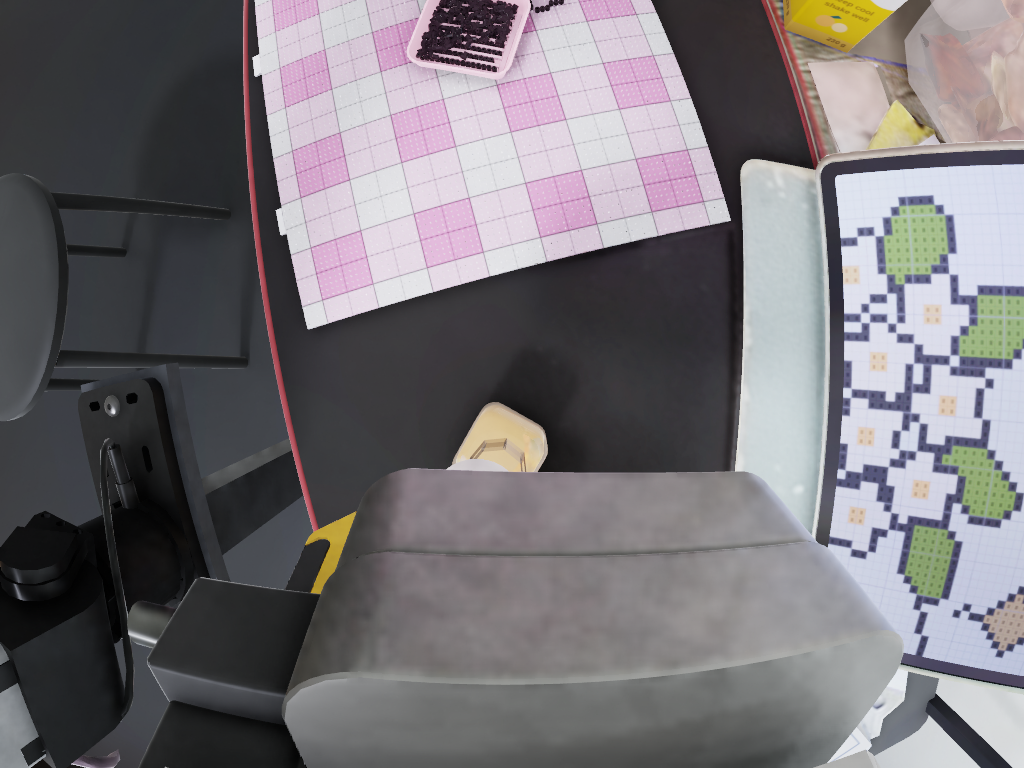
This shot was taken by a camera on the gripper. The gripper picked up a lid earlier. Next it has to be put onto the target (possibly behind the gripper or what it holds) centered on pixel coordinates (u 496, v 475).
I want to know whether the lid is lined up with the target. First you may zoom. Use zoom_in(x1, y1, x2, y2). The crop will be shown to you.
zoom_in(390, 390, 560, 560)
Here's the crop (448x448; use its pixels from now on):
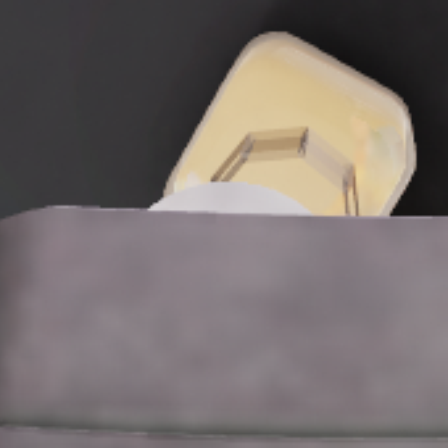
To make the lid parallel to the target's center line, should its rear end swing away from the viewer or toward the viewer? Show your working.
Leading end at [226, 300]
10 mm back along its center line: [232, 326]
If it were straight, that would be at [217, 330]
The difference has a component of 7.1 px toward the viewer
At about 8.53 px/mm, that's 7.1 / 8.53 = 0.8 mm
Its rear end leans asin(0.8 / 10) = 5° that way, so its leading end points away from the viewer
=> Away
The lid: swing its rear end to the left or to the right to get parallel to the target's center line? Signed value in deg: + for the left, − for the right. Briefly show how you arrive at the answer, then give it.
Leading end at [226, 300]
10 mm back along its center line: [232, 326]
If it were straight, that would be at [217, 330]
The difference has a component of 13.1 px to the right
At about 9.25 px/mm, that's 13.1 / 9.25 = 1.4 mm
Its rear end leans asin(1.4 / 10) = 8° that way, so its leading end points to the left
=> 8
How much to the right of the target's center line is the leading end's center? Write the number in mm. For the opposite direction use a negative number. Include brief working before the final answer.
Leading end at [226, 300], target at [279, 224]
Gap along the axis ≈ 36.4 mm
Pushed straight on, it lands at [253, 216]
Its miss has a component of 27.5 px to the left
Scale that way ≈ 7.11 px/mm
Offset = 27.5 / 7.11 = 3.9 mm
=> -3.9
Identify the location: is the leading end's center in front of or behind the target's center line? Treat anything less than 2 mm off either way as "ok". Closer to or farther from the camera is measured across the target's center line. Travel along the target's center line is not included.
ok
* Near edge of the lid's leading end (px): [257, 184]
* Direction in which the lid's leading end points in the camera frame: [-0.12, -0.06, 0.99]
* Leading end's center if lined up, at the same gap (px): [259, 310]
